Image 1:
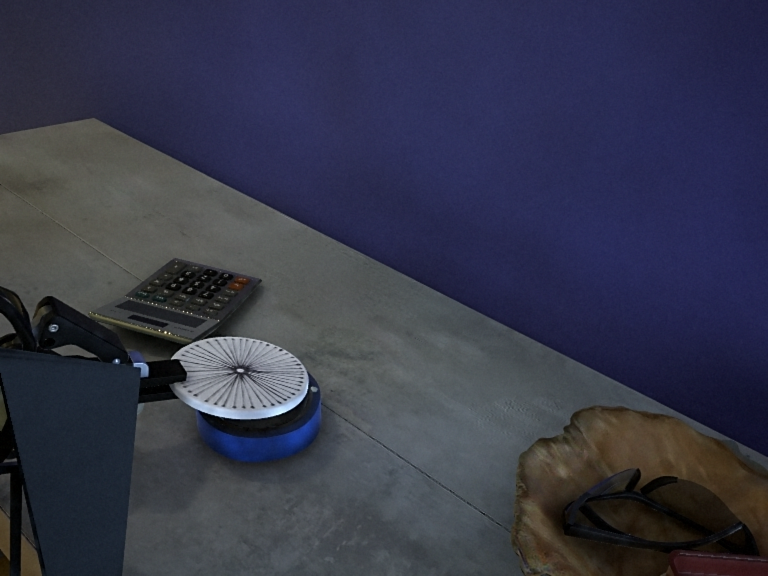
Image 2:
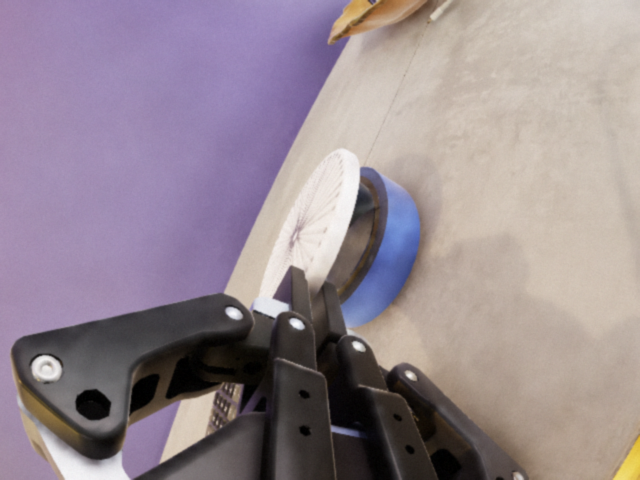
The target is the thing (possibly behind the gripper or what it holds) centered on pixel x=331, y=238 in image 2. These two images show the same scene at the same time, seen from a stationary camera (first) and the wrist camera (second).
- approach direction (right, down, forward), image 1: [-0.11, 0.84, 0.53]
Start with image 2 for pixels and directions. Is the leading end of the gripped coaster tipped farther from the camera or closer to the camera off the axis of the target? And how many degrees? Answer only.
10° closer
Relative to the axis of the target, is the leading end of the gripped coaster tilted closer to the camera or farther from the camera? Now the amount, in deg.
10° closer
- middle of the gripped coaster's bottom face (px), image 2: [308, 242]
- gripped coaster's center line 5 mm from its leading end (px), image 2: [299, 238]
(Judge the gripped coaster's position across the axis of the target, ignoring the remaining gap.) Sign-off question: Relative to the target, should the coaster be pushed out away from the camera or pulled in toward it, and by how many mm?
Out away from the camera, 13.6 mm
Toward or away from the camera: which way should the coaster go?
Away from the camera
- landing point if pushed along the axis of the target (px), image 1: [239, 397]
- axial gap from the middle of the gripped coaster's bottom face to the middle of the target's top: 18.6 mm
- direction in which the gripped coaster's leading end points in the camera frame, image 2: [0.88, 0.40, 0.28]
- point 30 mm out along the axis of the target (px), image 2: [288, 217]
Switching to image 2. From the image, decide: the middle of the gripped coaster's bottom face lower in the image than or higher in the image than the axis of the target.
lower
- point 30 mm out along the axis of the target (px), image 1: [260, 364]
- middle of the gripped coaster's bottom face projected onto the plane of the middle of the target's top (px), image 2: [335, 255]
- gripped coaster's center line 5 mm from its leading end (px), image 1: [240, 373]
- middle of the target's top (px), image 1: [259, 394]
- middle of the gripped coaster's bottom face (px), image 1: [239, 379]
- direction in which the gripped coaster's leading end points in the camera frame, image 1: [-0.21, 0.90, 0.39]
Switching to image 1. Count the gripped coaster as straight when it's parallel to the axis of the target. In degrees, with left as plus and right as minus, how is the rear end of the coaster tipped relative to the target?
-7°
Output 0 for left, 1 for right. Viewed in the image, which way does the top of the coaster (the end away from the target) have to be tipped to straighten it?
0
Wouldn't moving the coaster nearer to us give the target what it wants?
No
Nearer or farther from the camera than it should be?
nearer
